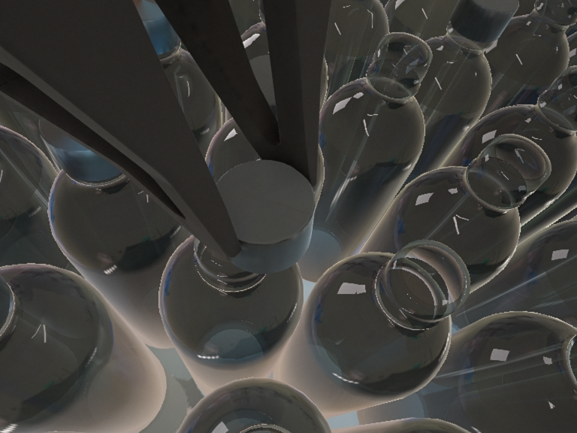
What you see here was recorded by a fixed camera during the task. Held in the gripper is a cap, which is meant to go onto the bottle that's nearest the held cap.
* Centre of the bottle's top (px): [233, 232]
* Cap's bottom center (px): [264, 231]
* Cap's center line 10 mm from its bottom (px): [263, 212]
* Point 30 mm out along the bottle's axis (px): [234, 177]
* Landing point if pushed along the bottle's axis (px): [263, 238]
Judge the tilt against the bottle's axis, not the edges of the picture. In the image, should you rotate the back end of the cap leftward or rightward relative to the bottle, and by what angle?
Rightward, 6°
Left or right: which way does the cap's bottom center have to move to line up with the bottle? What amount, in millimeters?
9.4 mm left
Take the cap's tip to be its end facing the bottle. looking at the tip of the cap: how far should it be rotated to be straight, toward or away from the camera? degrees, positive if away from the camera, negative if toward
+4°
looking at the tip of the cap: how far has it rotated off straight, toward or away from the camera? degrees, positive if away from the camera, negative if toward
-4°
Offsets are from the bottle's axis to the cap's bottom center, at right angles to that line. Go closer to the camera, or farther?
Farther.
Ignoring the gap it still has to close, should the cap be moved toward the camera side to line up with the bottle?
No
